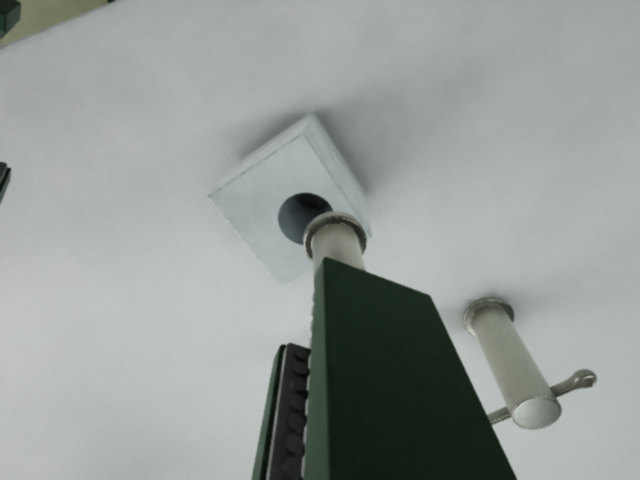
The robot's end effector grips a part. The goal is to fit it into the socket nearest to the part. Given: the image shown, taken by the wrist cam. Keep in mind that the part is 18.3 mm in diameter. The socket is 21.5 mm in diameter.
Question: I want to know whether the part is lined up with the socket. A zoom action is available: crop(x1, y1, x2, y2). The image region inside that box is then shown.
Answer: crop(220, 130, 430, 340)
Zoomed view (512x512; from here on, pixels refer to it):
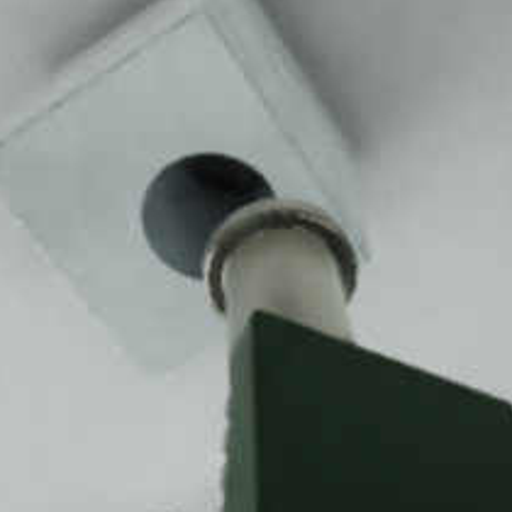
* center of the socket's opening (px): (210, 219)
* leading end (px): (279, 264)
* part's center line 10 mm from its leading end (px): (285, 308)
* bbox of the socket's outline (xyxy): [141, 153, 280, 281]
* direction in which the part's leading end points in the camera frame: [-0.04, -0.50, 0.87]
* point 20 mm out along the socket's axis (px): (197, 278)
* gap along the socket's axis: 3.11 cm
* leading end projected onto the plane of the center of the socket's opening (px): (284, 172)
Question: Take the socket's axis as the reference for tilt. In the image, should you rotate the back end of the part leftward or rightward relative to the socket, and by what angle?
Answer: Leftward, 6°
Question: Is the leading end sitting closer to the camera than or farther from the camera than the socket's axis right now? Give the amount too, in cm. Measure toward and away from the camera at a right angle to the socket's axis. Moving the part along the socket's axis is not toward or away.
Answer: 0.93 cm closer
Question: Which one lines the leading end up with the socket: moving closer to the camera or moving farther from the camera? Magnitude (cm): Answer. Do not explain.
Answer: 0.93 cm farther
